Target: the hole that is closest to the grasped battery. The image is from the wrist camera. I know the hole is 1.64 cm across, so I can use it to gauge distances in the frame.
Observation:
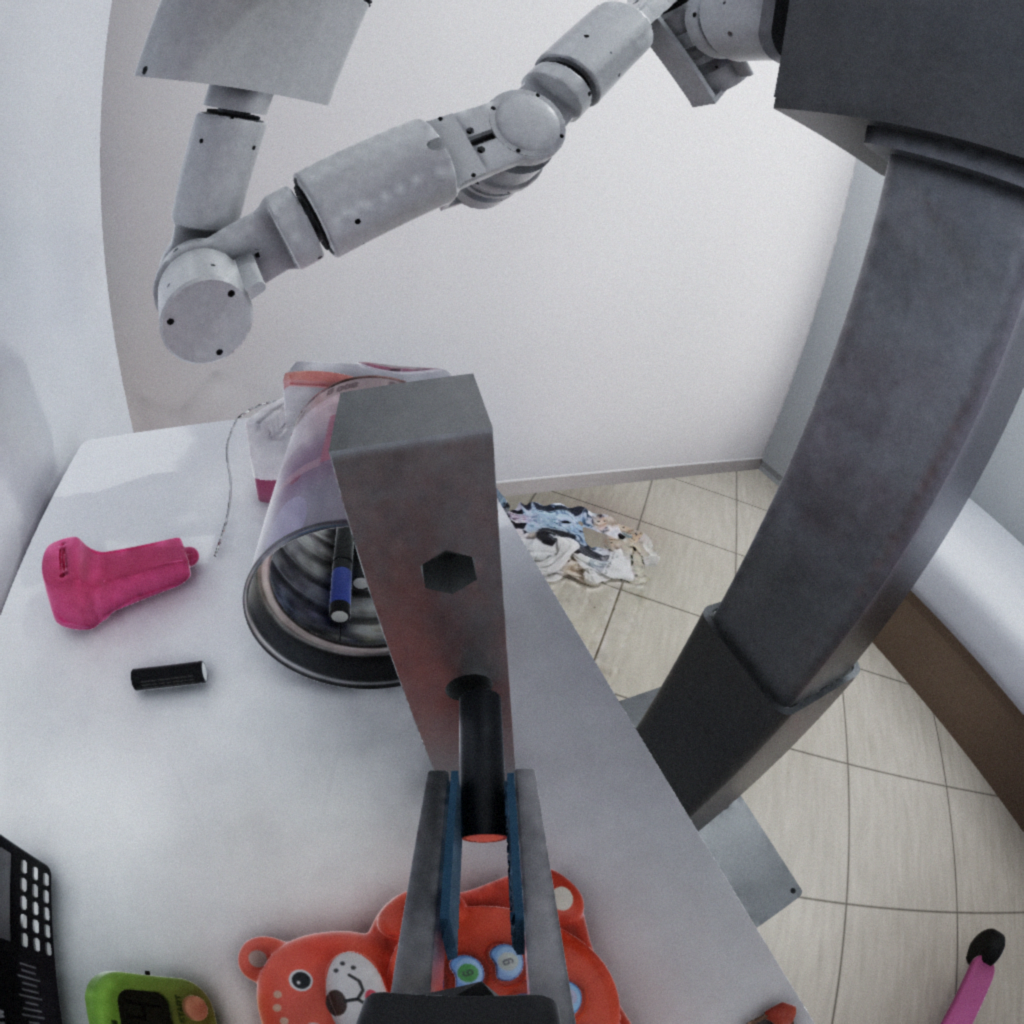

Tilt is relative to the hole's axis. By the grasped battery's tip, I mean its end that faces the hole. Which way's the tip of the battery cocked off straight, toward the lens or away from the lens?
Toward
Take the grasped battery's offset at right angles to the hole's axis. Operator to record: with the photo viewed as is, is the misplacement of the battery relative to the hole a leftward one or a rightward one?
Rightward
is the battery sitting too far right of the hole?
yes
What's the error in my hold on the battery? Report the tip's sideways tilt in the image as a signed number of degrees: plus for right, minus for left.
8°
